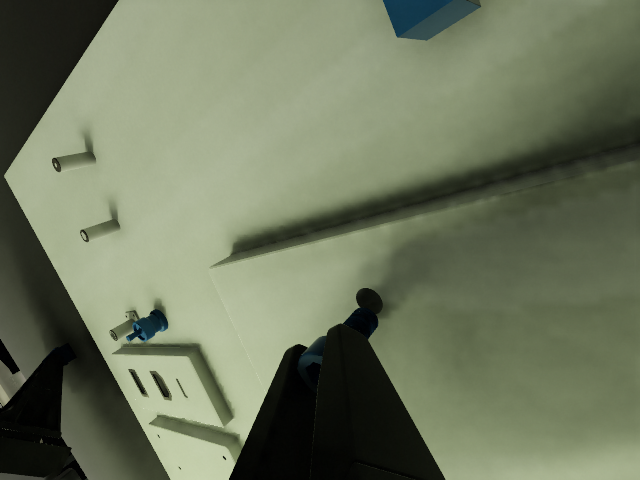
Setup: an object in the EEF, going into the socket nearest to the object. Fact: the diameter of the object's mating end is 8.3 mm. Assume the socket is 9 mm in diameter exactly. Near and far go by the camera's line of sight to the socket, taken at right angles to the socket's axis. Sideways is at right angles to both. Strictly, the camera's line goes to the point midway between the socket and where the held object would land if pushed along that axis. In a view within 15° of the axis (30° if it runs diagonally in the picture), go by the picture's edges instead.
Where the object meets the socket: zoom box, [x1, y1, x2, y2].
[310, 250, 410, 350]
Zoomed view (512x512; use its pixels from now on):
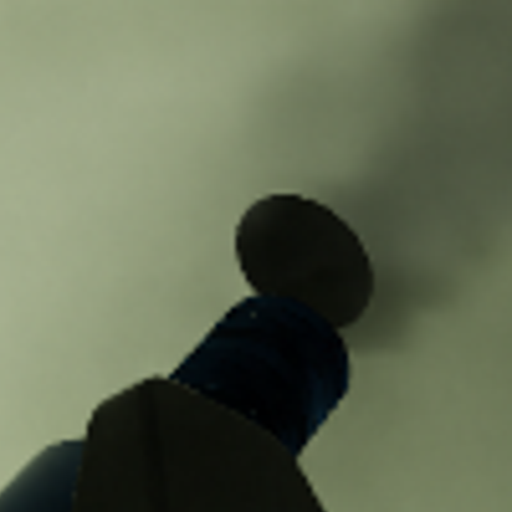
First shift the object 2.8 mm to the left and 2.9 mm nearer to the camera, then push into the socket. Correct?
No. Swing the object's tail end 5 degrees further from the camera, pivoting on its leading end. Then make that move, and guide it straight in.
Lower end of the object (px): (286, 351)
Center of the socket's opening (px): (302, 263)
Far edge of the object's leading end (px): (250, 391)
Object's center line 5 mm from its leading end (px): (251, 394)
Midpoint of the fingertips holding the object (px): (77, 480)
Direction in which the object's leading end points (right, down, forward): [0.51, -0.32, 0.80]
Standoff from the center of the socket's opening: 3.5 mm
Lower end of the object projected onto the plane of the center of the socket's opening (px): (313, 322)
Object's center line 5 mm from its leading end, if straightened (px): (246, 397)
